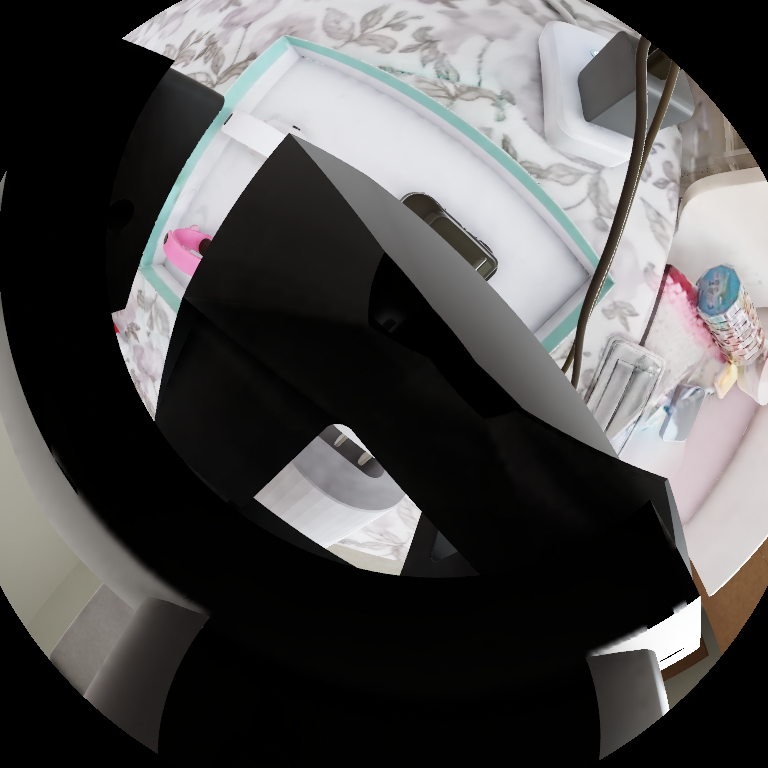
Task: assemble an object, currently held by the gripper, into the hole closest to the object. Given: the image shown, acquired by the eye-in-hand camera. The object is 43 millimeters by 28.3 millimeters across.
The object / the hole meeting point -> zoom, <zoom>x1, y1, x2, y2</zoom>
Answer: <zoom>180, 350, 440, 610</zoom>
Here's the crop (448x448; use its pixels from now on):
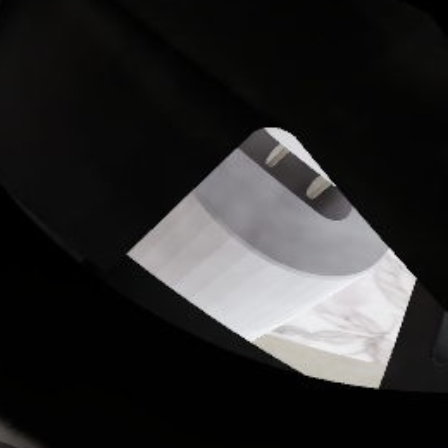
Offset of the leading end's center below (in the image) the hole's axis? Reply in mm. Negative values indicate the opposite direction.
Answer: 5.4
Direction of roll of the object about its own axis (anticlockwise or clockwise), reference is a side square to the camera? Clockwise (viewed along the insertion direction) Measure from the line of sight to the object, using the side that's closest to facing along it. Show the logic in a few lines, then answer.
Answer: Across its leading end, its midline runs from [265, 160] to [310, 195]
Square to the camera, that would run from [269, 156] to [308, 200]
So it's rolled about 17° anticlockwise
Final answer: Anticlockwise
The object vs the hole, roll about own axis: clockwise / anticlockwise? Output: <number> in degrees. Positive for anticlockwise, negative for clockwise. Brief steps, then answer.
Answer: Across its leading end, its midline runs from [265, 160] to [310, 195]
Matched to the hole, that would run from [266, 159] to [310, 196]
So it's rolled about 2° anticlockwise
Final answer: 2
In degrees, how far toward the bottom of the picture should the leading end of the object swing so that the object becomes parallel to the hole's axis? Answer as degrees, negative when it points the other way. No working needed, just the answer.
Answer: 0
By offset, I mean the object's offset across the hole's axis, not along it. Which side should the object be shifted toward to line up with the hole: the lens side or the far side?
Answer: the far side
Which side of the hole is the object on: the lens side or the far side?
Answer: the lens side
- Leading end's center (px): [288, 178]
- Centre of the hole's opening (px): [292, 146]
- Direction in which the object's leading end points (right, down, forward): [-0.66, 0.65, 0.38]
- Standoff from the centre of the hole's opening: 2.8 mm
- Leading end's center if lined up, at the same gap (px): [299, 140]
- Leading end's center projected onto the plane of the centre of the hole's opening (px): [281, 184]
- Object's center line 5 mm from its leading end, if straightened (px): [300, 167]
